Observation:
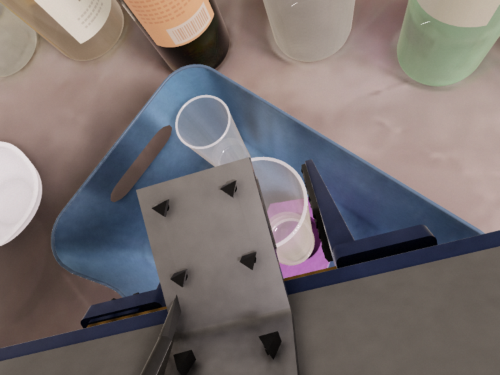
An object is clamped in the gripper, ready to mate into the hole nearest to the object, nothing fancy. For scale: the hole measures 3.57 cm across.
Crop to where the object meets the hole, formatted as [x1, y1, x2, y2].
[240, 180, 360, 300]
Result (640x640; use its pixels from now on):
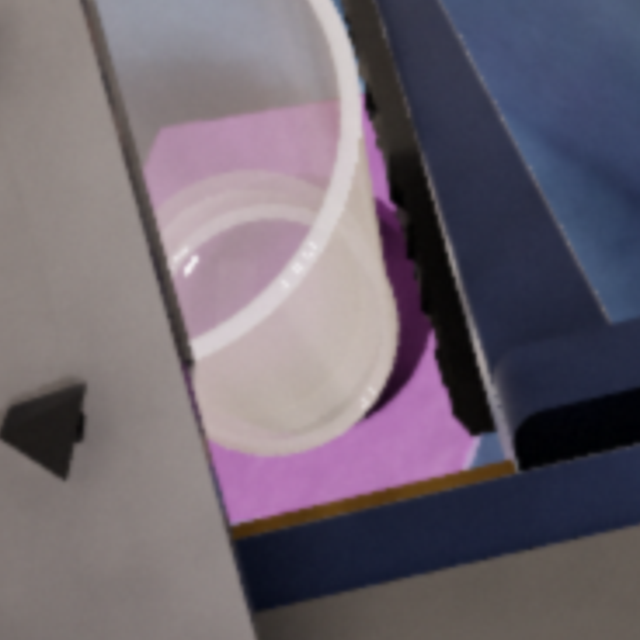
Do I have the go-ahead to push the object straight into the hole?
No. Tilt the object's rear end 2.3 degrees to the right and 4.2 degrees toward the bottom of the picture, pivoting on its lower end. Shift the object 0.37 cm to the right and 0.40 cm toward the top of the picture. Then guide it straight in.
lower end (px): (270, 329)
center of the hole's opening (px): (300, 302)
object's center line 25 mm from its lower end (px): (241, 293)
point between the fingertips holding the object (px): (123, 98)
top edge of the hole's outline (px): (296, 173)
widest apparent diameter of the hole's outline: 263 px
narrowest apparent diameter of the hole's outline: 259 px
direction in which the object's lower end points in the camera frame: [0.25, 0.31, 0.92]
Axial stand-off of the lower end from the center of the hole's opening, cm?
Hard to tell when looking along the axis: about 0.00 to 2.80 cm. A look from the side would help.
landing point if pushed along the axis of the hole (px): (273, 331)
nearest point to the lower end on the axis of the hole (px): (297, 298)
